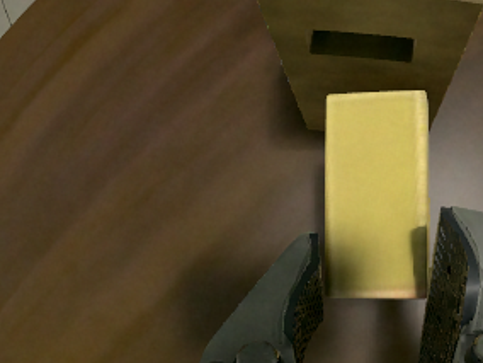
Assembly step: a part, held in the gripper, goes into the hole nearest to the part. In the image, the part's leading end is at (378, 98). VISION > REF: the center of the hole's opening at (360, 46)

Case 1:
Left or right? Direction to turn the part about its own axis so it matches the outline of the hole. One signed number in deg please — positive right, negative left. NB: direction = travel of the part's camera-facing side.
10
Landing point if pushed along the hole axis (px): (381, 72)
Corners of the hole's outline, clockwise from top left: (303, 29), (417, 38), (412, 62), (309, 53)
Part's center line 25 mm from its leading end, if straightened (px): (370, 177)
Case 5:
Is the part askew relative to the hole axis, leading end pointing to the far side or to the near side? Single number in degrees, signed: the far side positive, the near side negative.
-4
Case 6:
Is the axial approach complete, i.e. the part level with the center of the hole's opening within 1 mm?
No
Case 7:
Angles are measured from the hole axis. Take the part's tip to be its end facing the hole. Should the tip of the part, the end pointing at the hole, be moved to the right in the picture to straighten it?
Yes
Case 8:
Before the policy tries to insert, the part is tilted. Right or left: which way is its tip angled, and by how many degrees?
Left, 6 degrees
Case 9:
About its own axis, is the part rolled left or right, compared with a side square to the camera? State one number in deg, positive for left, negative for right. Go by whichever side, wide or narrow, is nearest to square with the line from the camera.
9
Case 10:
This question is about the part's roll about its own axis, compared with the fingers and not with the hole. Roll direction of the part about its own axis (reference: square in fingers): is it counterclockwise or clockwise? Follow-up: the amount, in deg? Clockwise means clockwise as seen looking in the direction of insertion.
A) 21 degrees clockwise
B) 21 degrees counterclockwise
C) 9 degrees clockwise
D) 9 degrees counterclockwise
D
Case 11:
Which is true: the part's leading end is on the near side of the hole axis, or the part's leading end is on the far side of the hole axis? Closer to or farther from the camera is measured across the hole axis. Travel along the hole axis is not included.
Far side
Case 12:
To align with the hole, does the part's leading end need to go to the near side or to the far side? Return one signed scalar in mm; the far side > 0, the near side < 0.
-16.4
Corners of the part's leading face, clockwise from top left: (325, 93), (425, 89), (428, 102), (337, 106)
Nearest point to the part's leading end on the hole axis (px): (356, 74)
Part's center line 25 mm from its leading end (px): (378, 178)
